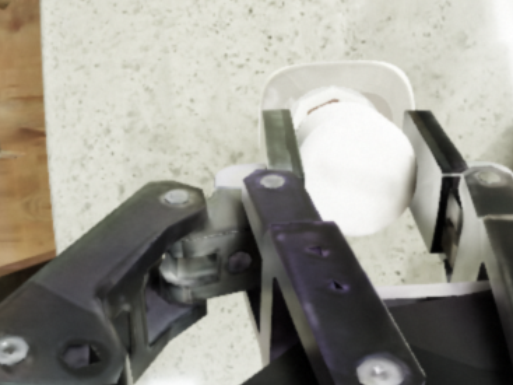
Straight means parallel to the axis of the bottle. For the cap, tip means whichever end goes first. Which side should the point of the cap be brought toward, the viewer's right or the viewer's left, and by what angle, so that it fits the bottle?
The viewer's right, 8°

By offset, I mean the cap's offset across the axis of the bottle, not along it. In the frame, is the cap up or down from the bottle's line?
It's down from the line in the frame.

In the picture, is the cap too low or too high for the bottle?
It's too low in the picture.

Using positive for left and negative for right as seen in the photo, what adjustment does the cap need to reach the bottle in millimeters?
+3 mm

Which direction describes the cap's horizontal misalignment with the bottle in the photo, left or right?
Right

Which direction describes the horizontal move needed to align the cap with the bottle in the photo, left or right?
Left

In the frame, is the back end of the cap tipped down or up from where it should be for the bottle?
down

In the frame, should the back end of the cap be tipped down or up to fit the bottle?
up

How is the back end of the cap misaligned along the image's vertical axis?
Tilted down
